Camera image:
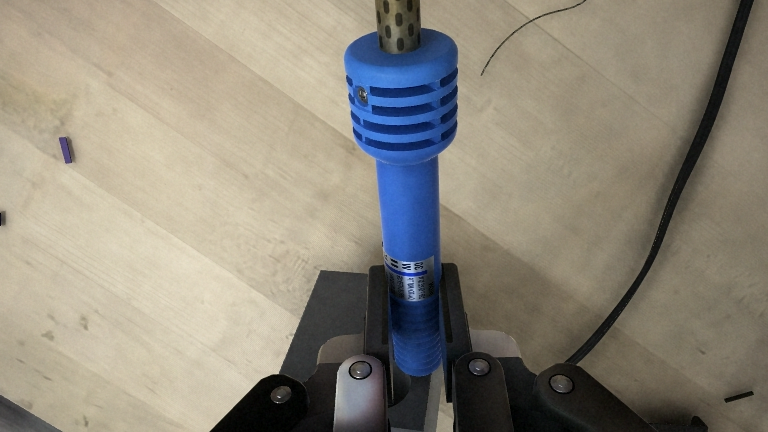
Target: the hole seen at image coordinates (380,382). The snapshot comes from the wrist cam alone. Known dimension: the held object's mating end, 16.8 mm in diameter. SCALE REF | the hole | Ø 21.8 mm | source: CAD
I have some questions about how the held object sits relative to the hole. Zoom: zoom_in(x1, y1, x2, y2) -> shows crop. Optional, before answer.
zoom_in(280, 162, 550, 432)
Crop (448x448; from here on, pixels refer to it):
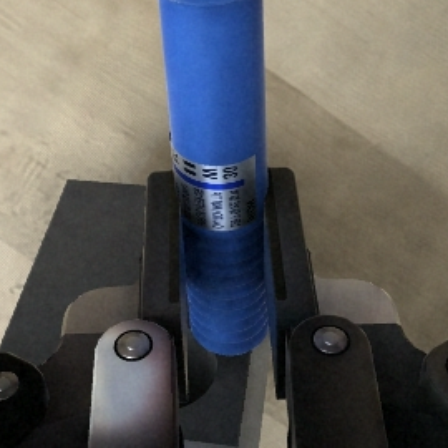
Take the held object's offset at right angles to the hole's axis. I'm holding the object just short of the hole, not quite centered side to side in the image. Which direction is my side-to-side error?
Rightward.
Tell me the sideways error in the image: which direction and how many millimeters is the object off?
Right, 14 mm
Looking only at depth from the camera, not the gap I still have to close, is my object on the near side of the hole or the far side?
It's on the far side.
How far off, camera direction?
1 mm too far from the camera.
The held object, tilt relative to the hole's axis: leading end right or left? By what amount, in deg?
right, 1°
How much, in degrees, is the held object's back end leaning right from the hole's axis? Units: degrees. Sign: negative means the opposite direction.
-1
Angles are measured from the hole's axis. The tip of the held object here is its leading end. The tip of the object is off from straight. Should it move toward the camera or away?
toward
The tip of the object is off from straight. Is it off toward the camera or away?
away
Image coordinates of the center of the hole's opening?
(166, 365)
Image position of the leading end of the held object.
(229, 322)
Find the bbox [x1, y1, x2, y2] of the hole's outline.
[116, 325, 216, 410]
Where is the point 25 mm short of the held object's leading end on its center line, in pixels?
(225, 242)
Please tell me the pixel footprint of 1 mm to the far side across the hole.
3.9
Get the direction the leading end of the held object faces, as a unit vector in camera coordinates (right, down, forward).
[0.08, 0.78, 0.62]
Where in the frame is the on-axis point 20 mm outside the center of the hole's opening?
(159, 304)
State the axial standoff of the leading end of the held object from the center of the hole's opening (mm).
11 mm
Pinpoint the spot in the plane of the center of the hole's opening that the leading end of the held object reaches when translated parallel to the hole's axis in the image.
(231, 356)
